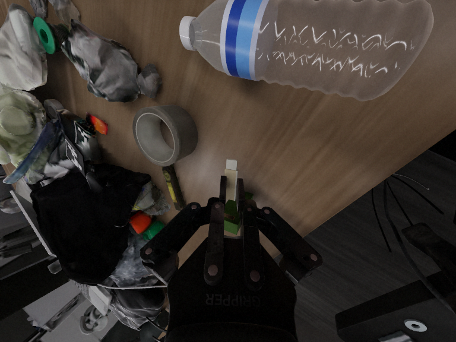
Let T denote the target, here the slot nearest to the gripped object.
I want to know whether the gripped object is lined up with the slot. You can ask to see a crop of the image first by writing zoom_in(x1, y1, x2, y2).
zoom_in(180, 160, 280, 260)
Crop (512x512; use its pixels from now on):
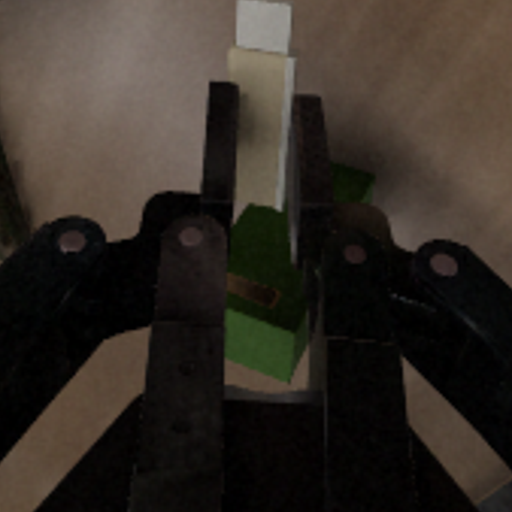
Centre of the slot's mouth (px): (245, 288)
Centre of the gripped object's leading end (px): (254, 200)
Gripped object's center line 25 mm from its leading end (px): (259, 117)
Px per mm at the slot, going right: 3.8
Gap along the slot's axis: 28.6 mm
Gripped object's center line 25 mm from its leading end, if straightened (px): (261, 115)
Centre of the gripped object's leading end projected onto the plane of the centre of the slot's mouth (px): (246, 285)
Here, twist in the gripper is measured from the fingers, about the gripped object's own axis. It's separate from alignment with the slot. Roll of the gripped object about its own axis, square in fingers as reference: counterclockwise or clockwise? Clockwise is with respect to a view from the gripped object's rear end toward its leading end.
Clockwise
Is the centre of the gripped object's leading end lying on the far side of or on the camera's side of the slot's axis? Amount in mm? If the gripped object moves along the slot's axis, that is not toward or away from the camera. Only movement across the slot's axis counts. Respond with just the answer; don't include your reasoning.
1.3 mm to the far side
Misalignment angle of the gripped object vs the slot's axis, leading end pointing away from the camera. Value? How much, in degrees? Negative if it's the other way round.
1
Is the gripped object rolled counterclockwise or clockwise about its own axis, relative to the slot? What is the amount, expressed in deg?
10 deg counterclockwise
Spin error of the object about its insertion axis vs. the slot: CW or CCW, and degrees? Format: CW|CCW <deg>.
CCW 10
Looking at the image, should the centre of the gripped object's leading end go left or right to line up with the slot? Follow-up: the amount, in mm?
0.3 mm left
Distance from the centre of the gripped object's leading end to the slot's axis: 1.3 mm
